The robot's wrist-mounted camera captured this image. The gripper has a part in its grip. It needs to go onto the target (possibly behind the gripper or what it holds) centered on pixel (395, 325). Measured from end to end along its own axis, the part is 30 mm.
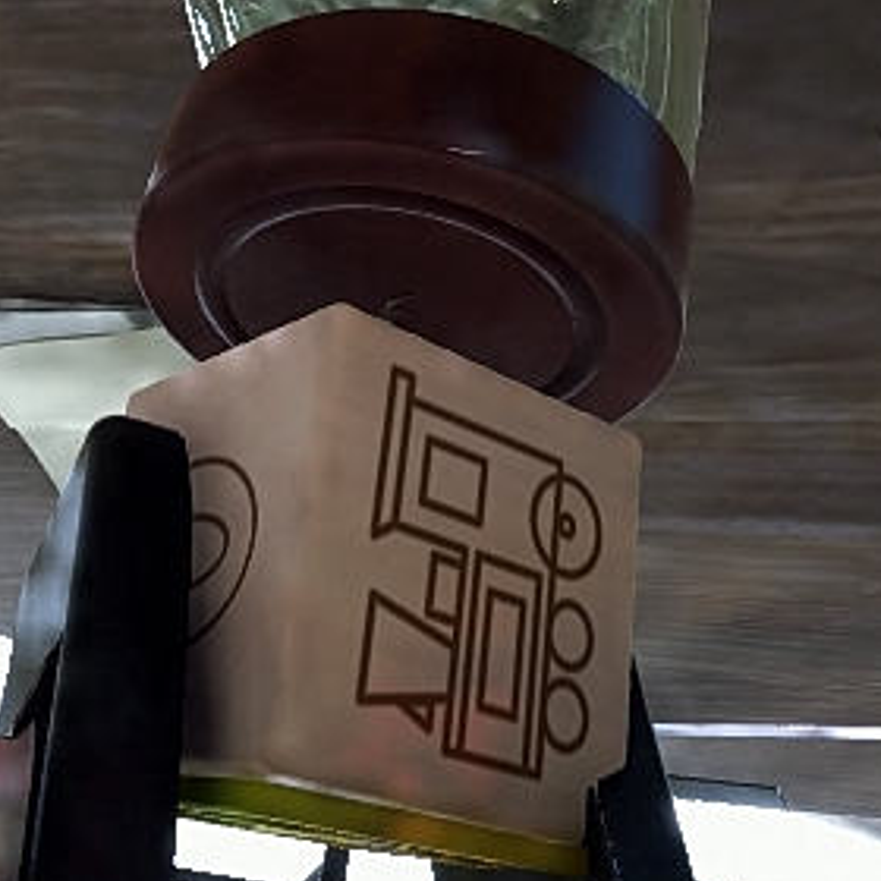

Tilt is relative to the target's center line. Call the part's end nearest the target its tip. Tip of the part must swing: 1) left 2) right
2
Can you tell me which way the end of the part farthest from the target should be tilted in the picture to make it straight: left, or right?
Left
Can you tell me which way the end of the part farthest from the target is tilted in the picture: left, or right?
Right
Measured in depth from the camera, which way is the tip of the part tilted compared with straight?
Toward the camera
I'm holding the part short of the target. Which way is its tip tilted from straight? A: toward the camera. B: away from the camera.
A
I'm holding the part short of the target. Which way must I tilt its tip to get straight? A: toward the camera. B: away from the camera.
B
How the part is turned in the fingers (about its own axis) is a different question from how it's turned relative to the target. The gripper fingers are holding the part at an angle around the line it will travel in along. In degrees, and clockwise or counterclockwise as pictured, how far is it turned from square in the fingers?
12.8 degrees, clockwise
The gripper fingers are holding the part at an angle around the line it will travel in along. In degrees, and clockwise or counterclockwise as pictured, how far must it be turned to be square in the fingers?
12.8 degrees, counterclockwise
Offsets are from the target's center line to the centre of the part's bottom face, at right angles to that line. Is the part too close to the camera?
Yes.
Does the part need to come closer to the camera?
No.
